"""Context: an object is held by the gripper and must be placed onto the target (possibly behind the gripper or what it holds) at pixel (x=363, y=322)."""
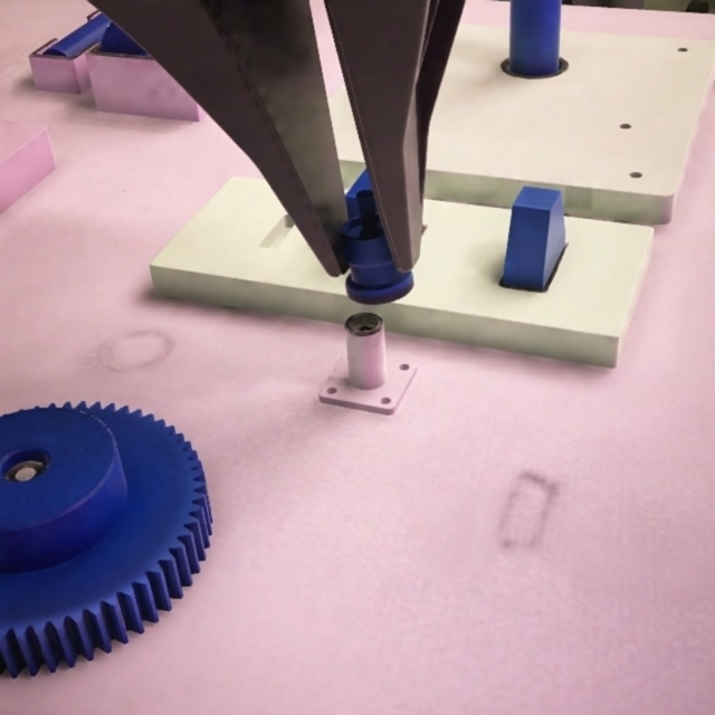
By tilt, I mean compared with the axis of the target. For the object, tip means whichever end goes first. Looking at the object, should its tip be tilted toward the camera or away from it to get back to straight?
away
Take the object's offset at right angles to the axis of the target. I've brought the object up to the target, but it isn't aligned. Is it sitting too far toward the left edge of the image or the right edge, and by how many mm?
The right edge, 4.0 mm
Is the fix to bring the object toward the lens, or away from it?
Toward the lens, 2.2 mm.
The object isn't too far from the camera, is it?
Yes, it is.
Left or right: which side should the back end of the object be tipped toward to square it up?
Right
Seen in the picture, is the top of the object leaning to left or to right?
left
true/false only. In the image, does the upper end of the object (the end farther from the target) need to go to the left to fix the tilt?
false
